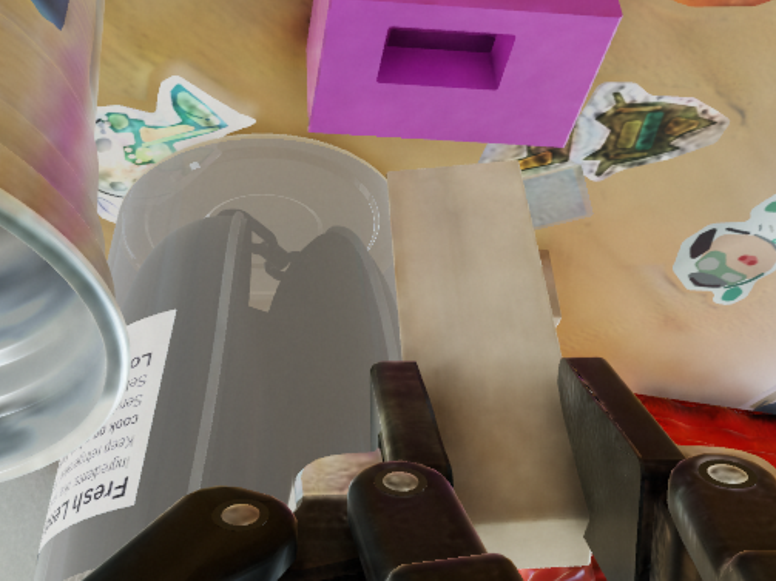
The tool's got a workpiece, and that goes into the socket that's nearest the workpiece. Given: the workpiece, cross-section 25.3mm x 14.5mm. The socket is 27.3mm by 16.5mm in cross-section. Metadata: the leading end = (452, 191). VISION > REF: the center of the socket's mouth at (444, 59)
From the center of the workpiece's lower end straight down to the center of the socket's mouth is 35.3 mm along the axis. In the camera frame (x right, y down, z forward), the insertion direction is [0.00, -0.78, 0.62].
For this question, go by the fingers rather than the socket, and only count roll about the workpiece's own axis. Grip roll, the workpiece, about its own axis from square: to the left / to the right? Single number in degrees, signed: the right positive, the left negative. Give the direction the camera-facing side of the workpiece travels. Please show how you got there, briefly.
Across its leading end, its midline runs from (388, 197) to (517, 186)
Square in the fingers, that would run from (388, 191) to (517, 191)
So it's rolled about 7° to the left
So: -7
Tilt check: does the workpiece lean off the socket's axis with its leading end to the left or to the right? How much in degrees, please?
left, 1°
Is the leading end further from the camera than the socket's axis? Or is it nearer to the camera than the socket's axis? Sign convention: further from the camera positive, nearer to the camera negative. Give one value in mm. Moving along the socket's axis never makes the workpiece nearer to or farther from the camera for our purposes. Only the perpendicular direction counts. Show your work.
Leading end at (452, 191), socket at (444, 59)
Gap along the axis ≈ 35.3 mm
Pushed straight in, it lands at (436, 66)
Its miss has a component of 5.3 px further from the camera
Scale that way ≈ 3.33 px/mm
Offset = 5.3 / 3.33 = 1.6 mm
So: 1.6
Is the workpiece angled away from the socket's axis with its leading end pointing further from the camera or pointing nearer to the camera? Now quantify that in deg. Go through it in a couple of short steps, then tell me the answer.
Leading end at (452, 191)
50 mm back along its center line: (484, 401)
If it were straight, that would be at (482, 421)
The difference has a component of 17.5 px nearer to the camera
At about 2.83 px/mm, that's 17.5 / 2.83 = 6.2 mm
Its back end leans asin(6.2 / 50) = 7° that way, so its leading end points further from the camera
So: further, 7°
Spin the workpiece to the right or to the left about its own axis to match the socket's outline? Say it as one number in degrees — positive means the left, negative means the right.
-13
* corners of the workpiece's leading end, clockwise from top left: (385, 170), (518, 158), (516, 212), (390, 222)
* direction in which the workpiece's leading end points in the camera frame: [0.01, -0.70, 0.71]
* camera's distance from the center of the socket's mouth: 23.6 cm
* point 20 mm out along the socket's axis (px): (454, 127)
